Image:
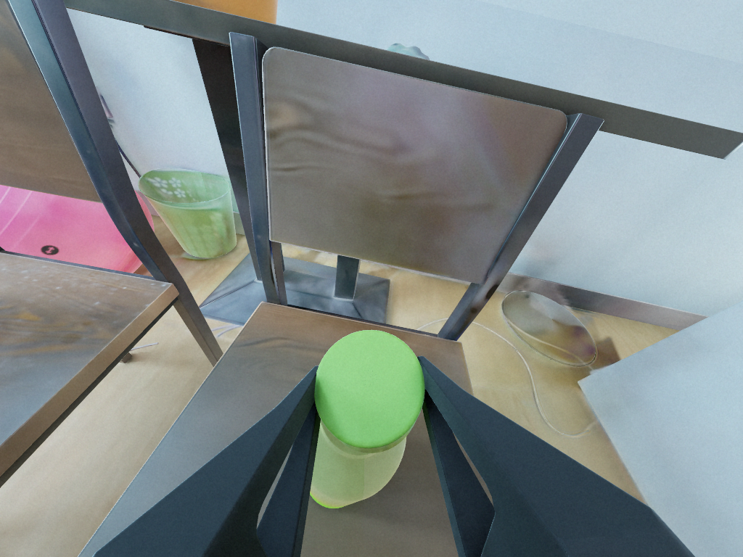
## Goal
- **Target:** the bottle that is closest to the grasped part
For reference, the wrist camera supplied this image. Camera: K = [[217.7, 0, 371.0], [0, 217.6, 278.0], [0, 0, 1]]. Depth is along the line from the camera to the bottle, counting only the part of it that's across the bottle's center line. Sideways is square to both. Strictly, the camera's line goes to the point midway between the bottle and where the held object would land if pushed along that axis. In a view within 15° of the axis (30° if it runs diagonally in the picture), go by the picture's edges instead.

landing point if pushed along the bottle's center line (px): (369,397)

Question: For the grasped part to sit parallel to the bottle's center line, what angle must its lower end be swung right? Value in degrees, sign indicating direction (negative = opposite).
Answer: -9.5
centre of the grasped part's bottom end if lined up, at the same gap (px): (362,399)
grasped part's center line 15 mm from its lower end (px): (369,383)

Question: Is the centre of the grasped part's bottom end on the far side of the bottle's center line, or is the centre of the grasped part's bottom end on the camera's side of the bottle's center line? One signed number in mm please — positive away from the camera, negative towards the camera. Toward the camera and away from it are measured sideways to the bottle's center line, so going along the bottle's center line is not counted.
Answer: 5.0

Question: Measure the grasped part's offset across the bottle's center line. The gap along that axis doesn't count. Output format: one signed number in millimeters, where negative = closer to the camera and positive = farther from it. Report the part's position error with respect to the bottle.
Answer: 5.0
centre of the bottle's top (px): (360,403)
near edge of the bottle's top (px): (340,449)

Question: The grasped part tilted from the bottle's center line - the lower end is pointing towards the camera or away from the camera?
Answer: away

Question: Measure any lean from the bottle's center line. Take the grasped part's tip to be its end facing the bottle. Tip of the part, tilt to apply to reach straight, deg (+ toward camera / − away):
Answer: 8.8°
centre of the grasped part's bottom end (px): (371,392)
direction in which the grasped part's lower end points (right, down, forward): [0.05, 0.68, 0.73]
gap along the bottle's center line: 6.2 mm
